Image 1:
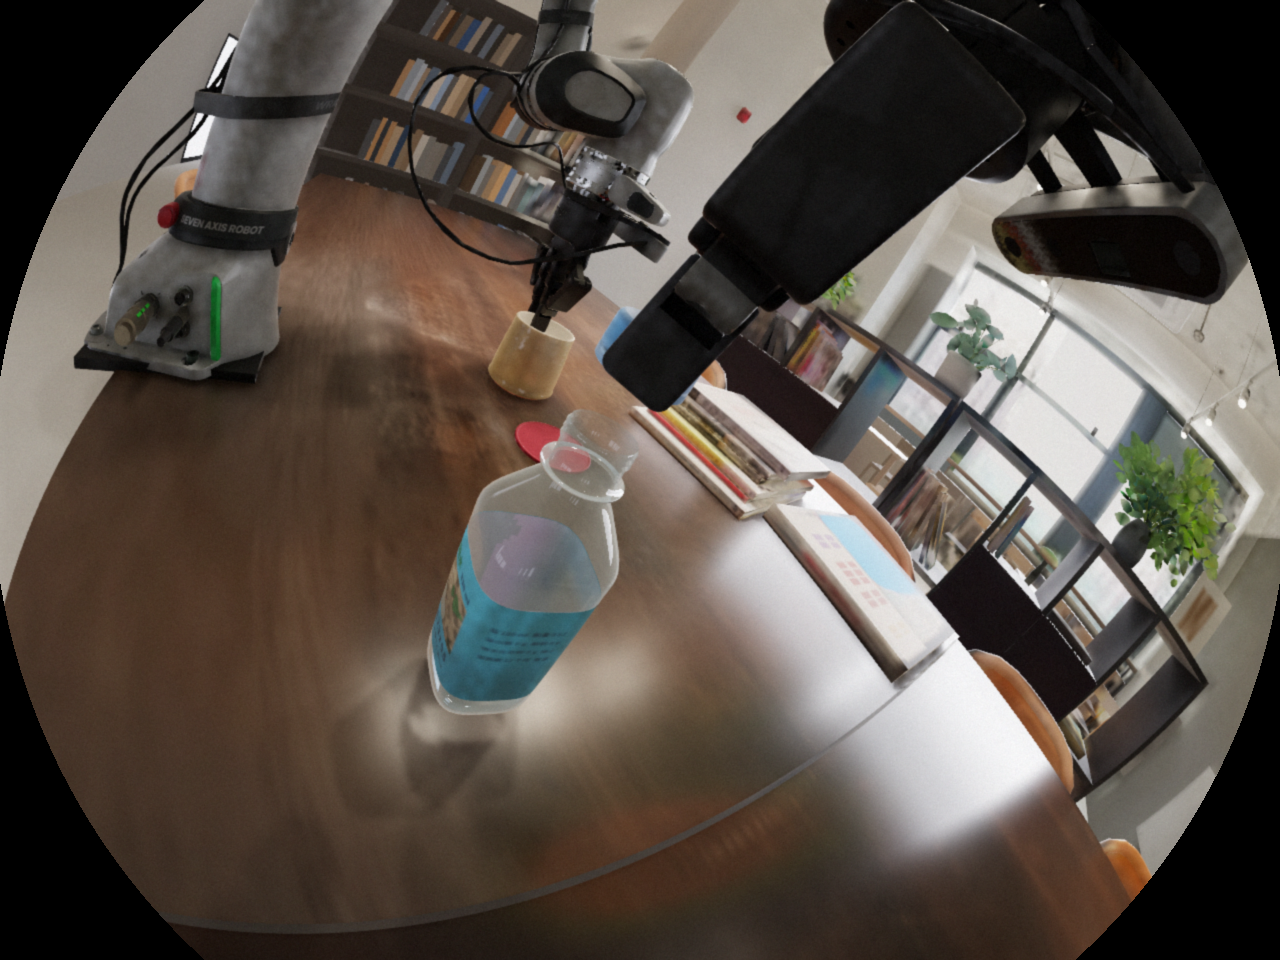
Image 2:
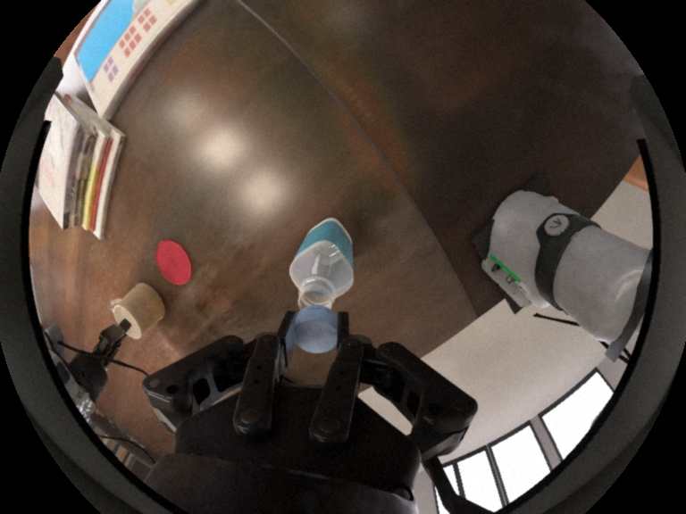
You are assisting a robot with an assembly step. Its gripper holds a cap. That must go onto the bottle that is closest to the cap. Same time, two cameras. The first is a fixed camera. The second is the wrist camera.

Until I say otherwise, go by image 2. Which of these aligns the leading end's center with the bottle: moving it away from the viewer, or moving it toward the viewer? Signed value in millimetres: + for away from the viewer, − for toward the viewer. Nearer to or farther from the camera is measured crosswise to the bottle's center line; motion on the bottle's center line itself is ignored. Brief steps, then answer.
Image 2: leading end at (317, 323), bottle at (314, 304)
Image 1: leading end at (639, 375), bottle at (604, 432)
Let g be the gap along the axis, d the offset away from image 2's camera, and s the offset to the right in image 2
s ≈ 4.6 mm
In image 2 it looks 12.6 mm out along the axis: 0.57 g + 0.82 d - 0.02 s = 12.6
In image 1 it looks 20.3 mm out along the axis: 0.92 g + 0.09 d - 0.38 s = 20.3
Solving: g = 24.1 mm, d = -1.3 mm
=> 1.3
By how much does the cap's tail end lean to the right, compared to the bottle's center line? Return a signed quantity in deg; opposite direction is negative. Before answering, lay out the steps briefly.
Leading end at (317, 323)
10 mm back along its center line: (316, 332)
If it were straight, that would be at (315, 332)
The difference has a component of 0.4 px to the right
At about 1.51 px/mm, that's 0.4 / 1.51 = 0.3 mm
Its tail end leans asin(0.3 / 10) = 2° that way, so its leading end points to the left
=> 2
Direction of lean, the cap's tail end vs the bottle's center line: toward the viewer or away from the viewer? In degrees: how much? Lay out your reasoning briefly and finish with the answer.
If it were straight, the cap would be seen about 39° from end-on
It's seen about 37° from end-on
Its tail end leans 39 - 37 = 2° toward the viewer, so its leading end points away from the viewer
=> toward, 2 degrees
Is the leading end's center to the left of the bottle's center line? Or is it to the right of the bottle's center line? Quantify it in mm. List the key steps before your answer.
Leading end at (317, 323), bottle at (314, 304)
Gap along the axis ≈ 24.0 mm
Pushed straight on, it lands at (320, 304)
Its miss has a component of 5.9 px to the right
Scale that way ≈ 1.28 px/mm
Offset = 5.9 / 1.28 = 4.6 mm
=> right, 4.6 mm
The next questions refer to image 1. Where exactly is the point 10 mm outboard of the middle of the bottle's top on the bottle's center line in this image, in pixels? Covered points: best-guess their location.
(618, 407)
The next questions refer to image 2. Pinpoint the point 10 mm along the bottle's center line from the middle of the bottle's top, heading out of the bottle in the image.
(313, 311)
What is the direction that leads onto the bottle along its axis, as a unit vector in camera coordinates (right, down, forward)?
[0.02, -0.39, 0.92]
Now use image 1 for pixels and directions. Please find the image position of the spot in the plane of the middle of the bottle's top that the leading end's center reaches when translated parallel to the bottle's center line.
(602, 438)
